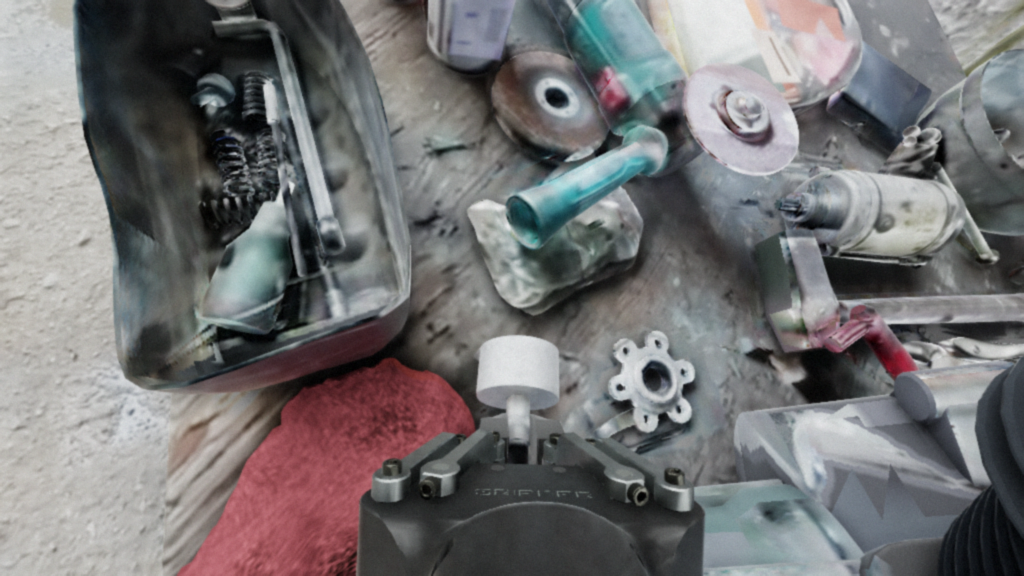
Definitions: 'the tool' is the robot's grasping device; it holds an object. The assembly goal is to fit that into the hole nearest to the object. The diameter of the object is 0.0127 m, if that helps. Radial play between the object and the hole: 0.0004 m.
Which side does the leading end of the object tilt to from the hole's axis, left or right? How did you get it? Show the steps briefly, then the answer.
Leading end at (518,398)
30 mm back along its center line: (517,450)
If it were straight, that would be at (515,455)
The difference has a component of 1.6 px right
At about 1.94 px/mm, that's 1.6 / 1.94 = 0.8 mm
Its tail end leans asin(0.8 / 30) = 2° that way, so its leading end points left
Answer: left
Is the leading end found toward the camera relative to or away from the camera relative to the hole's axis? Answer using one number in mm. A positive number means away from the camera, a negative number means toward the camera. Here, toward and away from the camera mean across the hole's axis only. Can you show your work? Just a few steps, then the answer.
Leading end at (518,398), hole at (517,398)
Gap along the axis ≈ 1.5 mm
Pushed straight in, it lands at (518,396)
Its miss has a component of 2.6 px toward the camera
Scale that way ≈ 0.54 px/mm
Offset = 2.6 / 0.54 = 4.8 mm
Answer: -4.8
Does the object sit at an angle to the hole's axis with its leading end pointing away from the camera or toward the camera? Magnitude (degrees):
away, 16°
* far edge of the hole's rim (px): (517,402)
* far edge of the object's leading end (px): (518,405)
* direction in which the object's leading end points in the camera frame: [0.02, -0.66, 0.75]
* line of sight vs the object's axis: 57°
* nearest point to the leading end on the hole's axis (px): (517,401)
